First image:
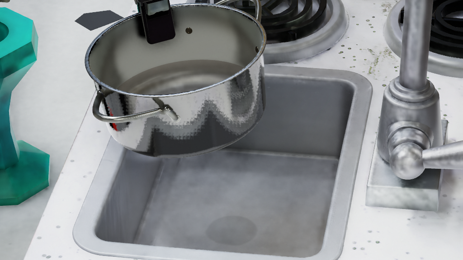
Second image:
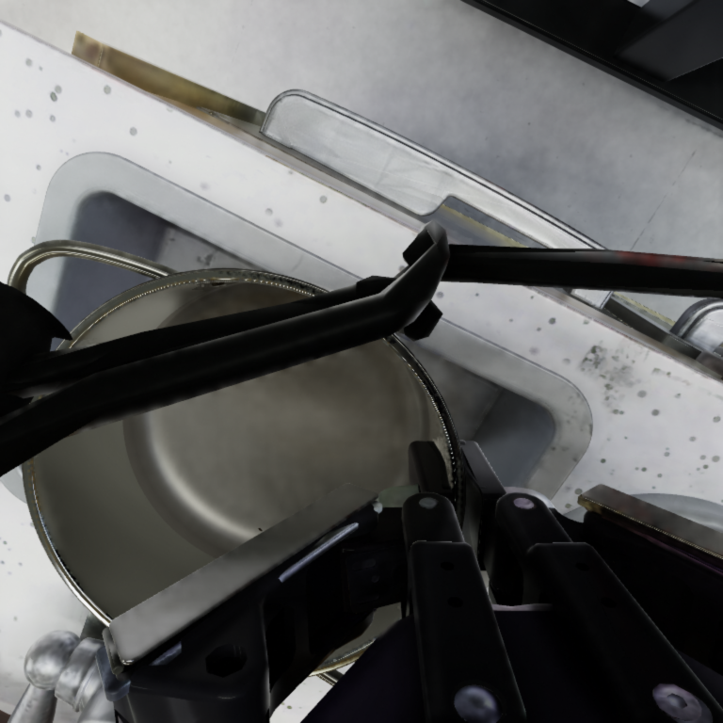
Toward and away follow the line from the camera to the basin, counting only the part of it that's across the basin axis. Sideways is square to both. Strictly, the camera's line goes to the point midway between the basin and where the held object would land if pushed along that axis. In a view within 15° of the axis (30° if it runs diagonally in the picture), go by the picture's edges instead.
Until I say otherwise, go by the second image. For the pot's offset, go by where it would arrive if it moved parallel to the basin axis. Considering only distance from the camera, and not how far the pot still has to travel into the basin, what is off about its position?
It is too close to the camera
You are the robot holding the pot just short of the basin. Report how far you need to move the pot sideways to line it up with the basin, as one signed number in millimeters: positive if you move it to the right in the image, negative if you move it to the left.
-1.7 mm
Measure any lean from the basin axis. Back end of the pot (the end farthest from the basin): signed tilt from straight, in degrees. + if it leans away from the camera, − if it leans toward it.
-6.2°
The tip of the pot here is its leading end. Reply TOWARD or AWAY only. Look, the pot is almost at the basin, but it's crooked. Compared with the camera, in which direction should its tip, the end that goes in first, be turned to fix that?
TOWARD
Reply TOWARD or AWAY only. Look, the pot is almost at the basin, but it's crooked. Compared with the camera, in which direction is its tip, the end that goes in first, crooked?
AWAY
